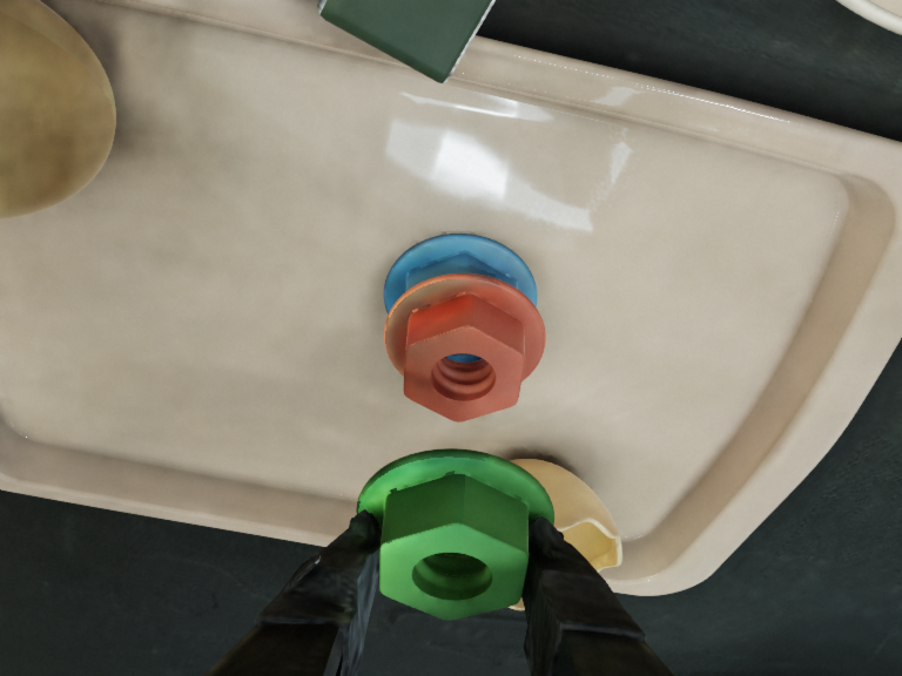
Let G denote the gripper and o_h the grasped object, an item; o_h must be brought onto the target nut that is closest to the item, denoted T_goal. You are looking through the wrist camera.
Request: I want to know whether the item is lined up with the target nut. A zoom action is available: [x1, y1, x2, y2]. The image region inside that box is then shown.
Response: [230, 276, 630, 676]
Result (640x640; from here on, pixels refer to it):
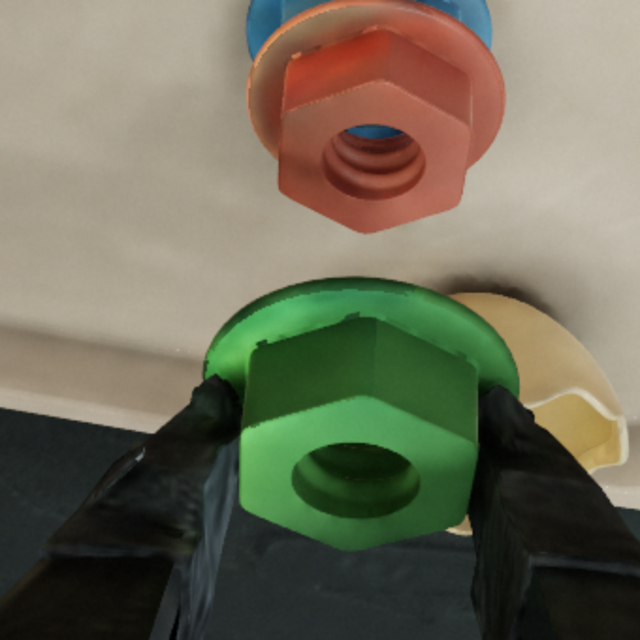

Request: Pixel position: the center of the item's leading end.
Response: [360, 379]

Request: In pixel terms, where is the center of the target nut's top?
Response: [372, 164]

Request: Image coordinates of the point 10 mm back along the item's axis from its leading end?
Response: [356, 455]

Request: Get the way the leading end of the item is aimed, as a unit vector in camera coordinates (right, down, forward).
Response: [0.04, -0.64, 0.77]

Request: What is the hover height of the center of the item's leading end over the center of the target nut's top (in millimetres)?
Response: 32.3

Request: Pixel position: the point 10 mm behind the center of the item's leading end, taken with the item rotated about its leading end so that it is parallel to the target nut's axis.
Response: [357, 456]

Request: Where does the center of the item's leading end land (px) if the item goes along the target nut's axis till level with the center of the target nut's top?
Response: [369, 176]

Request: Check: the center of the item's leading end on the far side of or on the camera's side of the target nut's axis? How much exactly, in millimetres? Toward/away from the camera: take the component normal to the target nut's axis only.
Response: 2.1 mm to the far side

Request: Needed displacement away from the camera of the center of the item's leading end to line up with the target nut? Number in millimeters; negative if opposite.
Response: -2.1

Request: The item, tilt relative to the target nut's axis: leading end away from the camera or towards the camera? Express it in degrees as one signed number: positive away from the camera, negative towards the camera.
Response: 1

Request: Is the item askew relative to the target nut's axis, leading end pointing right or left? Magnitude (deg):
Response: 0°
